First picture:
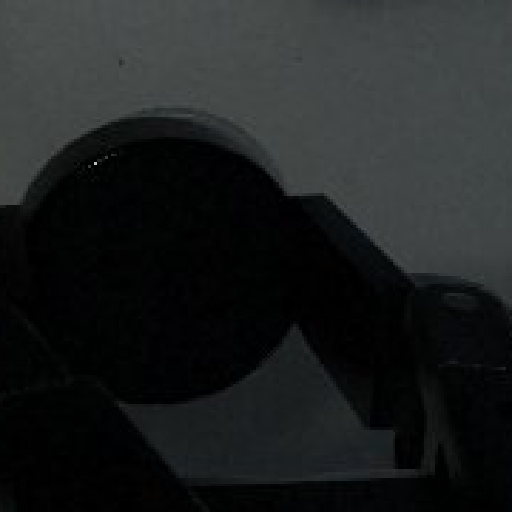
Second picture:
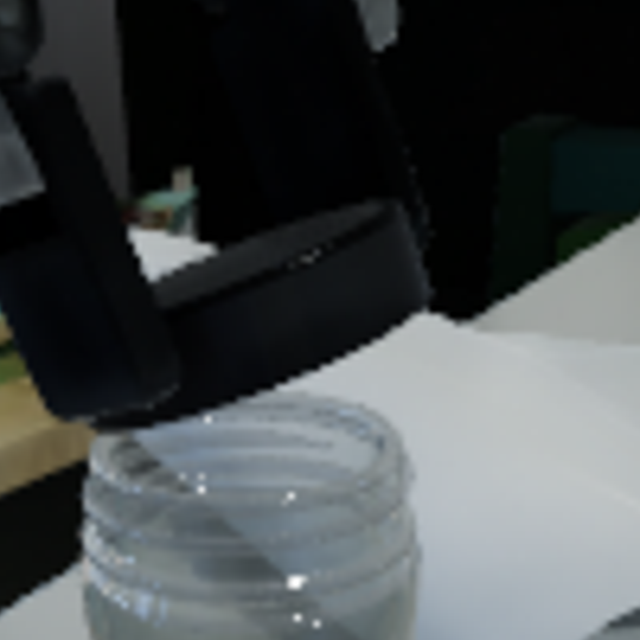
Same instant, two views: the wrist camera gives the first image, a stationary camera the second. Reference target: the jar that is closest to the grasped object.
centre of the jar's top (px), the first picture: (177, 225)
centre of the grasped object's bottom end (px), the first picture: (147, 246)
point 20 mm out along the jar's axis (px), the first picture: (190, 234)
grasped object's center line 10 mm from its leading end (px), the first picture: (159, 271)
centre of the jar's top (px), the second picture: (245, 439)
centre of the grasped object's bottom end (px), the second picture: (257, 359)
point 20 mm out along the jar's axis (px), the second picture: (240, 291)
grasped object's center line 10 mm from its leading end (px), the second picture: (231, 288)
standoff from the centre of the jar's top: 8.8 mm
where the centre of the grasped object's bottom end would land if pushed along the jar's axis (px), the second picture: (259, 421)
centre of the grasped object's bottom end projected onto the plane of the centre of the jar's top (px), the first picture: (144, 242)
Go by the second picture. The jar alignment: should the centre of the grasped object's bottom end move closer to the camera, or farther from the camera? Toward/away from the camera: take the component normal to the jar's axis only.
closer
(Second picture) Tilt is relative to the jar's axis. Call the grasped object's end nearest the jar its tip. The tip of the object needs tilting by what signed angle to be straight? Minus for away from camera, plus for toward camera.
-8.2°
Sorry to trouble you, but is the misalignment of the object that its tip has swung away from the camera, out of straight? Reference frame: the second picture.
No
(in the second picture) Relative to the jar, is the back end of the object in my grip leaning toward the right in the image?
No
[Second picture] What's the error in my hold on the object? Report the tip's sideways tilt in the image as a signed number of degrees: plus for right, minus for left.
18.8°
